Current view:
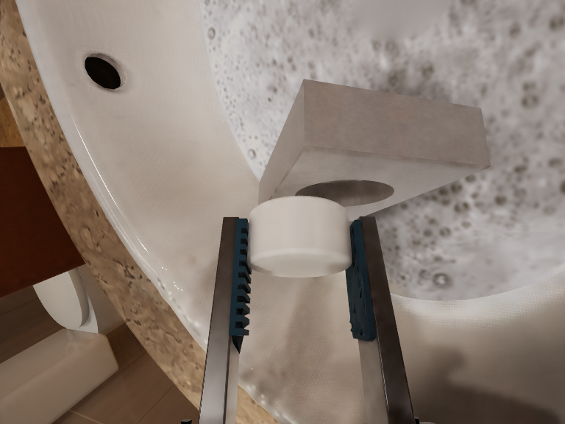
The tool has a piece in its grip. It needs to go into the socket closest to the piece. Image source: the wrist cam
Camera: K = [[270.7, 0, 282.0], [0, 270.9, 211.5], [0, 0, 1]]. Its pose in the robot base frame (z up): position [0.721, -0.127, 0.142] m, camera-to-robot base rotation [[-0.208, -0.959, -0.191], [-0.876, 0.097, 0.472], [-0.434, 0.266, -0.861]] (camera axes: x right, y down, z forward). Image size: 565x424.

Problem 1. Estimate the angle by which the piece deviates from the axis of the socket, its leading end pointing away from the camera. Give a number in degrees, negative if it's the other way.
13
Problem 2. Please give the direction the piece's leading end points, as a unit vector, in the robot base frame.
[0.78, 0.11, -0.61]
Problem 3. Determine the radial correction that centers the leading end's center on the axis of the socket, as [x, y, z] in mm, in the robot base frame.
[-5.5, -15.8, -10.8]
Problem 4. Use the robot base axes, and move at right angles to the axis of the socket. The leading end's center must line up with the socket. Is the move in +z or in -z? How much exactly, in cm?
1.08 cm -z
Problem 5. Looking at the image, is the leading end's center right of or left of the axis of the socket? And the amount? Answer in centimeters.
1.90 cm left
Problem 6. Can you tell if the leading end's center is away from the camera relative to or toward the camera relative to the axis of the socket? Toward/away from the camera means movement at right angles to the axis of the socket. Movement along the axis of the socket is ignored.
toward
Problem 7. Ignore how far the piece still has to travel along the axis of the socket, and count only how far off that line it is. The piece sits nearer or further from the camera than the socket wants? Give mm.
Nearer, 5.8 mm.
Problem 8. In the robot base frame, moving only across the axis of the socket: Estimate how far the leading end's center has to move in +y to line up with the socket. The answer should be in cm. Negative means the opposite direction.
-1.58
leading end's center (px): (298, 217)
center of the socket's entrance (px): (342, 195)
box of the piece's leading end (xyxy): [249, 194, 348, 234]
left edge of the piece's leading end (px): (250, 220)
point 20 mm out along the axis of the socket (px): (344, 241)
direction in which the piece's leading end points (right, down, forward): [0.01, -0.90, 0.43]
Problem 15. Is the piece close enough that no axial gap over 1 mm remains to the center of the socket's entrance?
no
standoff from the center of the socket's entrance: 1.07 cm
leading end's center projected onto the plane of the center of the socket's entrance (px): (298, 193)
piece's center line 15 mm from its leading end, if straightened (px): (298, 254)
